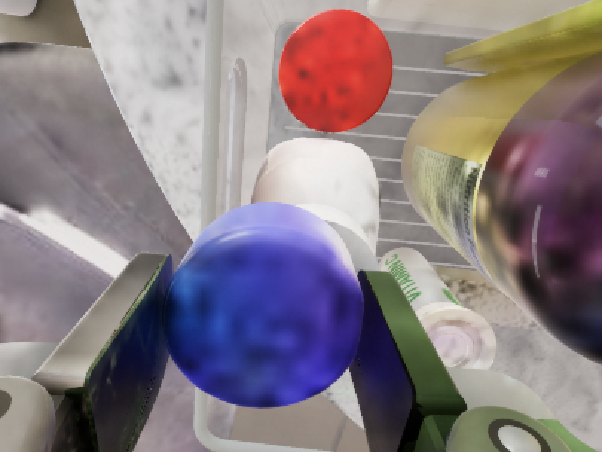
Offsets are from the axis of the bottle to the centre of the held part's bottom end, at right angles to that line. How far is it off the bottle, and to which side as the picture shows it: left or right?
9.1 mm to the left

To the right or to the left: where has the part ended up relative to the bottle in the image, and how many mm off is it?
To the left, 9.1 mm

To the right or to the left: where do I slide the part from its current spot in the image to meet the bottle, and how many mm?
To the right, 9.1 mm

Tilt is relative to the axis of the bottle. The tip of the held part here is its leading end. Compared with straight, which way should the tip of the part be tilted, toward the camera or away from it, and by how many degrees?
Away from the camera, 5°

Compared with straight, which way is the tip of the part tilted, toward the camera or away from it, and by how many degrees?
Toward the camera, 5°

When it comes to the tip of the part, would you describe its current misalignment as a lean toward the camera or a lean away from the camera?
Toward

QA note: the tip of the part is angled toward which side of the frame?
Left

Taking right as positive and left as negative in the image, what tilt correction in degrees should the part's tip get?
4°

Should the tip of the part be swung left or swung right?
It should be swung right.

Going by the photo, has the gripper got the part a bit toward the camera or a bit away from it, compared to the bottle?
A bit toward the camera, 2.3 mm.

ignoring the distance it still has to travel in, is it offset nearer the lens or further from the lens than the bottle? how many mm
nearer the lens, 2.3 mm
